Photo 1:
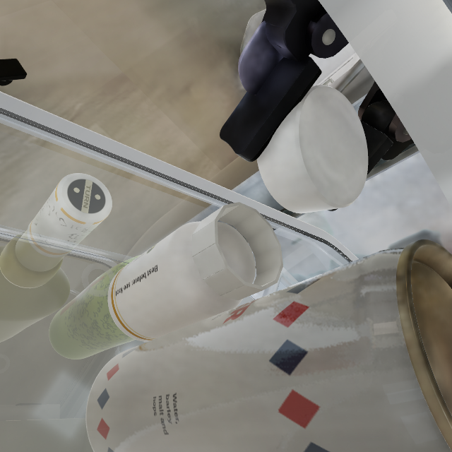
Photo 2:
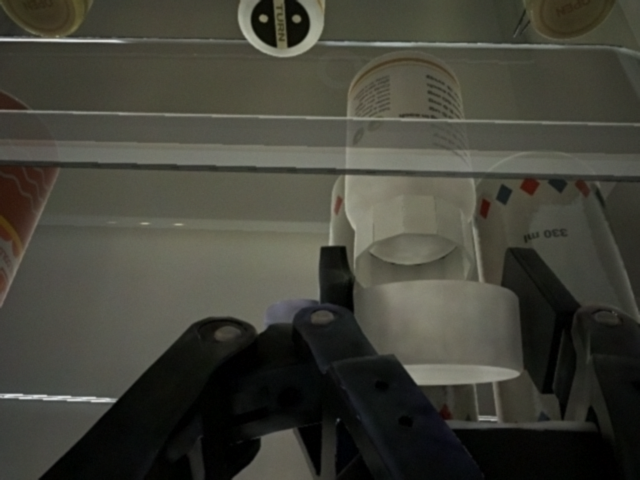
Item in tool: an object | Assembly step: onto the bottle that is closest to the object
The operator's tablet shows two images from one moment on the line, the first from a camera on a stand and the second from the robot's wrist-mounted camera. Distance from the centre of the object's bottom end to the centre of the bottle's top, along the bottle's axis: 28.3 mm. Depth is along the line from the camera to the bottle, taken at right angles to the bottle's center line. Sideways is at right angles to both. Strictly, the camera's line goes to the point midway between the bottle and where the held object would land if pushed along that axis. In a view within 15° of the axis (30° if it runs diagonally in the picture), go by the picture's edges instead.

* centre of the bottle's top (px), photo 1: (251, 244)
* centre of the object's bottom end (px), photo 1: (295, 157)
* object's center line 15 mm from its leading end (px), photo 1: (328, 148)
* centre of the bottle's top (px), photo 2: (413, 270)
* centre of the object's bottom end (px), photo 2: (427, 302)
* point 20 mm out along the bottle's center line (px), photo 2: (415, 326)
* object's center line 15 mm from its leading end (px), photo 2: (430, 361)
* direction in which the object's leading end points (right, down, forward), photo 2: [0.01, -0.95, 0.32]
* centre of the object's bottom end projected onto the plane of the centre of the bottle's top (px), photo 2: (422, 217)
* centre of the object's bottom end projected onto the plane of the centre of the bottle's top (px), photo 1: (246, 190)

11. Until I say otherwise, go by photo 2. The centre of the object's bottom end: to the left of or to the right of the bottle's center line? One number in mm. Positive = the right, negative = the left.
3.6

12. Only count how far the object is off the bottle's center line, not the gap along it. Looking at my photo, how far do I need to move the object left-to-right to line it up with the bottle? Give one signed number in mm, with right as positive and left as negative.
-3.6 mm

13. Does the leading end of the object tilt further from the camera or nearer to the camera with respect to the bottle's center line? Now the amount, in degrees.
nearer, 19 deg

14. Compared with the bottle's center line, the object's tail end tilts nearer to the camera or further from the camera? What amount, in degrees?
further, 19 deg

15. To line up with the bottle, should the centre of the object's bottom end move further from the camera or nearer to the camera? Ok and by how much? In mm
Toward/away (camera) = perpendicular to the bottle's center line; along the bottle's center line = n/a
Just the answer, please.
further, 26.0 mm

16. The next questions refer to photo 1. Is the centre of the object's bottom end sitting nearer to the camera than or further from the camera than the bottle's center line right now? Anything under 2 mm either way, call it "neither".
further
